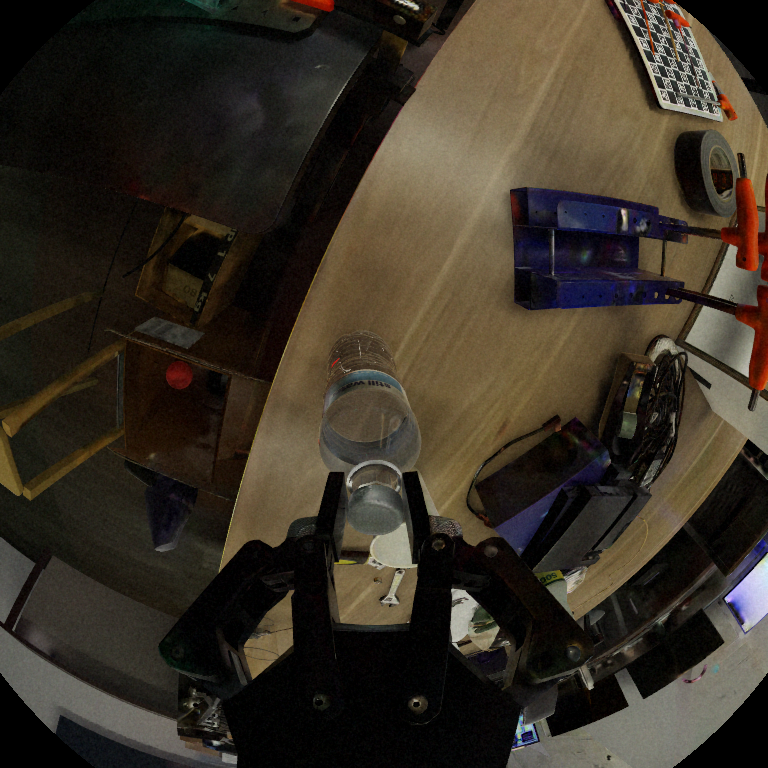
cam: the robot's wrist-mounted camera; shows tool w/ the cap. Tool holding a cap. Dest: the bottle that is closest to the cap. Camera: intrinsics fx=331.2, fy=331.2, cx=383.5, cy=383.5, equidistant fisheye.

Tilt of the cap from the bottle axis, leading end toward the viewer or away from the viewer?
toward
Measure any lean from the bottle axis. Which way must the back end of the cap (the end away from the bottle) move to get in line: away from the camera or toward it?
Toward it
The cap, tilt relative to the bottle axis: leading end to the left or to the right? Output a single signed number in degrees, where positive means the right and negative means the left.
4
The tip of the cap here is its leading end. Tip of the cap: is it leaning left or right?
Right.
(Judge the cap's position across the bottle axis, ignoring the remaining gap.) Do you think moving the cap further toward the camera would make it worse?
Yes
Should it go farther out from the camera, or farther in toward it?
Farther out from the camera, 3 mm.
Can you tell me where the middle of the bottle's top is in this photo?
(374, 496)
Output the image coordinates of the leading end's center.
(375, 503)
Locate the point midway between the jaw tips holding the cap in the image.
(374, 485)
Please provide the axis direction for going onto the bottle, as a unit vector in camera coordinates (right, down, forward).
[-0.09, -0.44, 0.89]
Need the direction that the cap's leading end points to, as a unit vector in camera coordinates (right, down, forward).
[-0.03, -0.49, 0.87]
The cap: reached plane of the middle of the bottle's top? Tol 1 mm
no
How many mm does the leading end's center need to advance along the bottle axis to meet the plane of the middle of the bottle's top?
8 mm
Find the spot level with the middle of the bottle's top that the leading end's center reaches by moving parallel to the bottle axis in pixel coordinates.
(374, 491)
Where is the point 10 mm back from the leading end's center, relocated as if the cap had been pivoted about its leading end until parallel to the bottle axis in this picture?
(377, 518)
